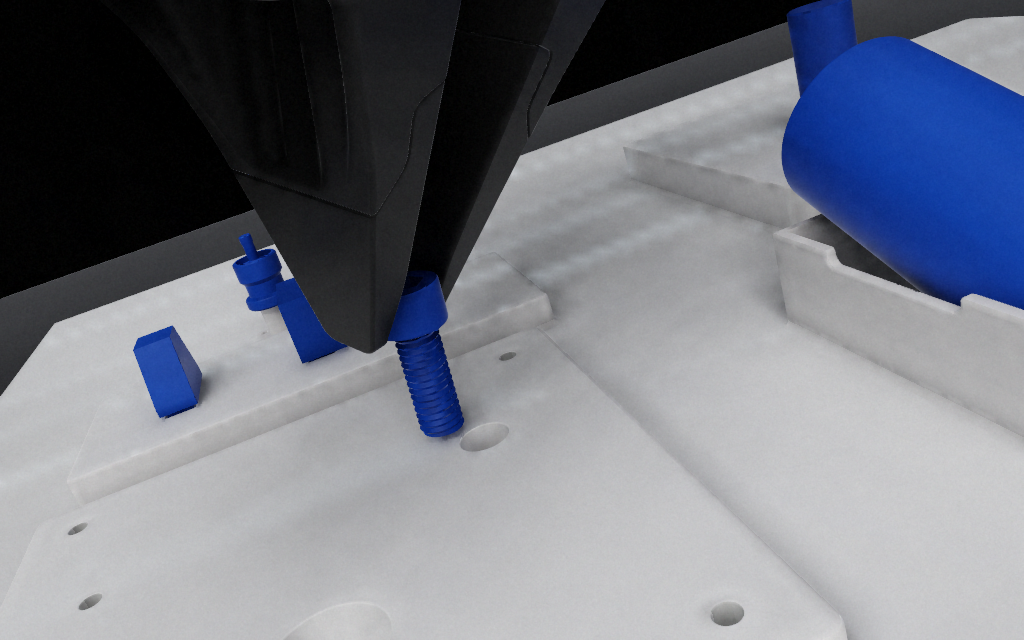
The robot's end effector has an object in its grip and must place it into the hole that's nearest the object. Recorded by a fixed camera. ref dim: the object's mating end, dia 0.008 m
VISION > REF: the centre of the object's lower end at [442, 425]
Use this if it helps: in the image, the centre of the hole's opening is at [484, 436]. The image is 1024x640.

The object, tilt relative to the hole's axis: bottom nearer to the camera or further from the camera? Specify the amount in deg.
1 deg further
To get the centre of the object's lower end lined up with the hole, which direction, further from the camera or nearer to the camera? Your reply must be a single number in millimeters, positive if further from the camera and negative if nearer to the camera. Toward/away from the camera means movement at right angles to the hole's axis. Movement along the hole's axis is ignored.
-6
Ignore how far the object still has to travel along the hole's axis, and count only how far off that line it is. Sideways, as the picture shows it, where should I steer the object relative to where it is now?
Further right
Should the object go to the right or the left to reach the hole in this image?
The right
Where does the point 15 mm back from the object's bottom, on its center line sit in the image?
[421, 352]
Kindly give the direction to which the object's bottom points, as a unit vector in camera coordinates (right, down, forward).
[0.22, 0.90, 0.37]
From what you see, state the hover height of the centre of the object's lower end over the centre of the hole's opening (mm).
2
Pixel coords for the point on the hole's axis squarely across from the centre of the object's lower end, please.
[481, 428]
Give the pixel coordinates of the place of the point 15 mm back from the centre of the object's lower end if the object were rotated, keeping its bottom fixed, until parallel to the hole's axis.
[415, 353]
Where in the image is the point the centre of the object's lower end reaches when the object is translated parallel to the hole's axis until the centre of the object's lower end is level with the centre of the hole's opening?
[445, 433]
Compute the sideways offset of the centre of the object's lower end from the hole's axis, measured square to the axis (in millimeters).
9
